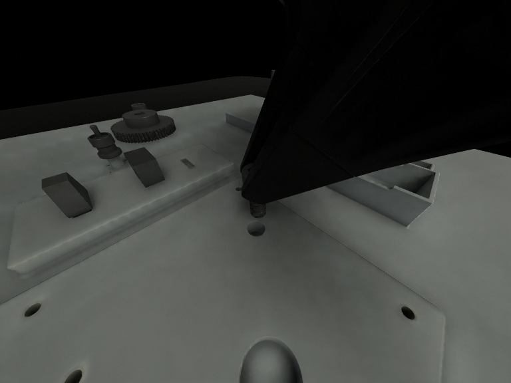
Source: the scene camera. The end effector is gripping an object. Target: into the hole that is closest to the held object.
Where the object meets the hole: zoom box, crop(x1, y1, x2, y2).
crop(200, 150, 300, 250)
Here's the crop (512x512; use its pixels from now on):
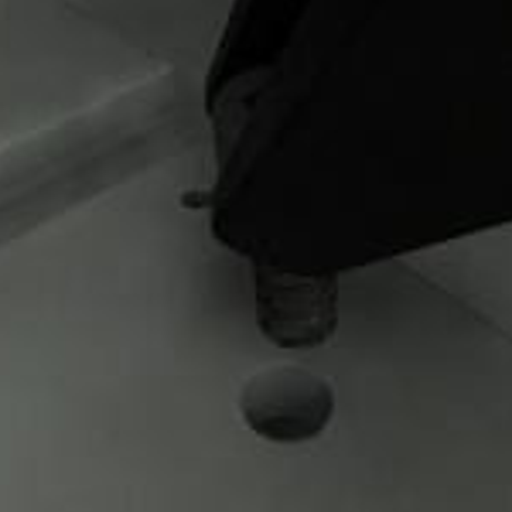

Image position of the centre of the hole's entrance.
(286, 399)

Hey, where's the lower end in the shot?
(297, 321)

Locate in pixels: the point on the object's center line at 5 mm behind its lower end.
(295, 288)

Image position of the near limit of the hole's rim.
(284, 439)

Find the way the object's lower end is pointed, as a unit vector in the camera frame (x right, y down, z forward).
[0.04, 0.75, 0.66]

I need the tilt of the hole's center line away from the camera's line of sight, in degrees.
35

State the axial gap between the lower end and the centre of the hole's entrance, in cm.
0.05

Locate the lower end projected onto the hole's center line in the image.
(286, 397)

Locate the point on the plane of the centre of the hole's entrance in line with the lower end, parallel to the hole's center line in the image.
(297, 324)

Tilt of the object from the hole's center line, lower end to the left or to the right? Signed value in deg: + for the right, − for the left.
4

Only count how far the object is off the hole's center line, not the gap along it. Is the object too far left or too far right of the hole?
right

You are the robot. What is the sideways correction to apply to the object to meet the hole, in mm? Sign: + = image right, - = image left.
-0.7 mm

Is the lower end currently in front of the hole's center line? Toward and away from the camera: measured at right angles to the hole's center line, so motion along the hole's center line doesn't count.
No

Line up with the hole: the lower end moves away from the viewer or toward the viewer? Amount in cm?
0.97 cm toward
